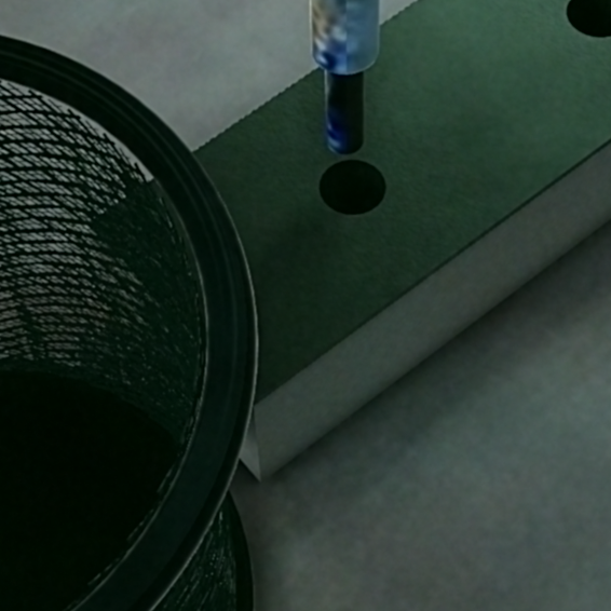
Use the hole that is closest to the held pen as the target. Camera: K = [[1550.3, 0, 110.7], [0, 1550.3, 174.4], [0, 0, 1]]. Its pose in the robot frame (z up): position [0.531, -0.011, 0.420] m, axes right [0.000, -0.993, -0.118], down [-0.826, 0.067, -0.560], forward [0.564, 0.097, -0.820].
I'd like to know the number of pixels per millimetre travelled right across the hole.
6.2

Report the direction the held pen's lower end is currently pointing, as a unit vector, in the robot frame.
[-0.18, 0.01, -0.98]

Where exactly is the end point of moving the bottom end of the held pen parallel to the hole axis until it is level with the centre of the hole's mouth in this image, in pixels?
(344, 170)

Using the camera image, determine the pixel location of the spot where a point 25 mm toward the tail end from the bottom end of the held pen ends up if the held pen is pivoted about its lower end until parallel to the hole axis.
(346, 47)

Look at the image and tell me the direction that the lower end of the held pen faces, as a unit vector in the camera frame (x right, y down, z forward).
[0.11, 0.70, 0.71]

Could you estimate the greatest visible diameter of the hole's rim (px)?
67 px

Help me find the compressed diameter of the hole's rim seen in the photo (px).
55 px

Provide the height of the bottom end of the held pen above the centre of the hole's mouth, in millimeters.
7 mm

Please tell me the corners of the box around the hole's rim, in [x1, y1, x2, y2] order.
[318, 159, 386, 214]

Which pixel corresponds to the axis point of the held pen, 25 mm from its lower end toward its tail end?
(344, 26)

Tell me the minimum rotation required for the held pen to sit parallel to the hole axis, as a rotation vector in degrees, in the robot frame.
[0, -10, 0]

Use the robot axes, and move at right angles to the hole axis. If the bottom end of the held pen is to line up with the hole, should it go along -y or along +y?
-y

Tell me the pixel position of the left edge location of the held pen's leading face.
(326, 144)

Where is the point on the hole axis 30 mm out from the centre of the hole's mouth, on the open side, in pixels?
(354, 74)

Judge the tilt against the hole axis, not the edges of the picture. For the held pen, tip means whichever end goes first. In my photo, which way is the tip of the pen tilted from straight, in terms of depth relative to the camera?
Toward the camera

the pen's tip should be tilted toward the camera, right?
no

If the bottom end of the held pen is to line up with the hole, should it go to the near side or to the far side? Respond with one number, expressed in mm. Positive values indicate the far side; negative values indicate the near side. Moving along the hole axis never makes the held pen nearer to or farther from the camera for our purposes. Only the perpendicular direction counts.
-3

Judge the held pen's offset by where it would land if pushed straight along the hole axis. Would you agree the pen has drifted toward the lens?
No

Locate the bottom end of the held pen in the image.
(345, 144)

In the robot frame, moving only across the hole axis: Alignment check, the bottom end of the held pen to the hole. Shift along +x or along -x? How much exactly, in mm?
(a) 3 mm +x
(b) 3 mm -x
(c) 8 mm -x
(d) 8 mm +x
b

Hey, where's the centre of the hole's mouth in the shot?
(352, 186)
